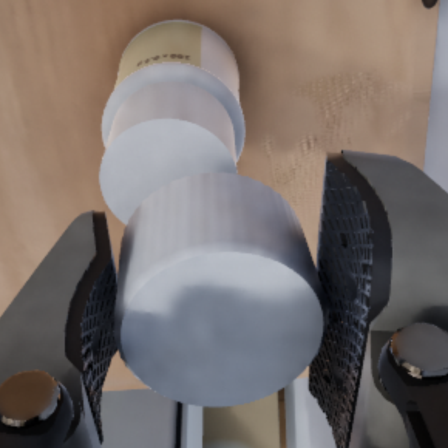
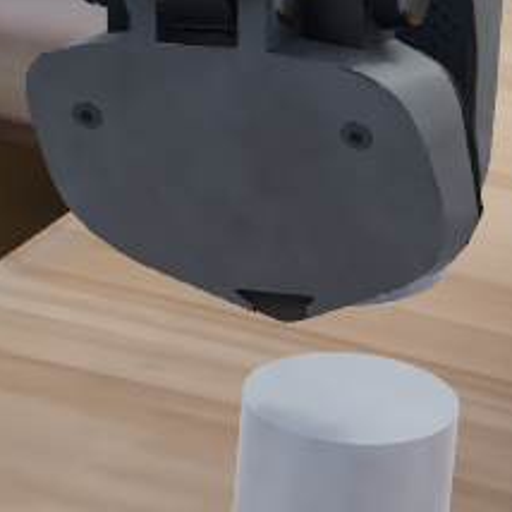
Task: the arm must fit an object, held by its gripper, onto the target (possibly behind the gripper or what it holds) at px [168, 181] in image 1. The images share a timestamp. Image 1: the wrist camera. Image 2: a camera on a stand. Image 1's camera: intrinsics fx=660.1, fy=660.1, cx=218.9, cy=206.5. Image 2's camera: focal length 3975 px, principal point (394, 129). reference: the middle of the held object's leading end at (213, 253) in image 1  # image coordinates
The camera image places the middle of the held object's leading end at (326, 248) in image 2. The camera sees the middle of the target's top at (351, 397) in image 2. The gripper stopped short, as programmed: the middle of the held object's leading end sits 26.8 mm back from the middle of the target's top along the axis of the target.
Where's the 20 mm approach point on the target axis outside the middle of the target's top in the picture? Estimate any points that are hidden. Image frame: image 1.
(164, 229)

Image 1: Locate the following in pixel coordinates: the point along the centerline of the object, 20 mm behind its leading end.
(221, 319)

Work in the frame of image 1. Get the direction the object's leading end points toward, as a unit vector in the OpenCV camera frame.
[-0.08, -0.51, 0.85]

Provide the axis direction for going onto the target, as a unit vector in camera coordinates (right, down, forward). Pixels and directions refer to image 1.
[-0.02, -0.53, 0.85]

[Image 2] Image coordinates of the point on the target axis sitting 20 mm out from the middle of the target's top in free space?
(362, 272)

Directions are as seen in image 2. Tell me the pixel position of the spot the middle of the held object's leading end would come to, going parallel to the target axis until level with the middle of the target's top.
(311, 418)

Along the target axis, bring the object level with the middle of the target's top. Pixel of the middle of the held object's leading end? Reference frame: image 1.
(212, 186)

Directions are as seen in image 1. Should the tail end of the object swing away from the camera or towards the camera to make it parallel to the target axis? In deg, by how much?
Away, 1°

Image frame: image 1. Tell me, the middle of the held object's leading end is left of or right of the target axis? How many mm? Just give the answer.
Right, 10.1 mm

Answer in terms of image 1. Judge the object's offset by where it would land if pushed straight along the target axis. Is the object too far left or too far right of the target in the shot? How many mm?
Right, 10.1 mm

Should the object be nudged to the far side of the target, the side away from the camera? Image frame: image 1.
No

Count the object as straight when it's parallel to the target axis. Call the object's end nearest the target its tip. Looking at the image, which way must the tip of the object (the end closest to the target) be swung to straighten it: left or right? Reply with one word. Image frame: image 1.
right

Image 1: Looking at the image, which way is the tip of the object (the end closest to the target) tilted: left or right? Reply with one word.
left

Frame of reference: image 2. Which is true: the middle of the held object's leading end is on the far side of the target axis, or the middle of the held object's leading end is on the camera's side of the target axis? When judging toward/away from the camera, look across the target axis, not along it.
Camera's side

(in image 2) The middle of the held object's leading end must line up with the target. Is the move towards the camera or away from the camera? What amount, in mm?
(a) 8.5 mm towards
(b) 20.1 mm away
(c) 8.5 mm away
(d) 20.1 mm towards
c
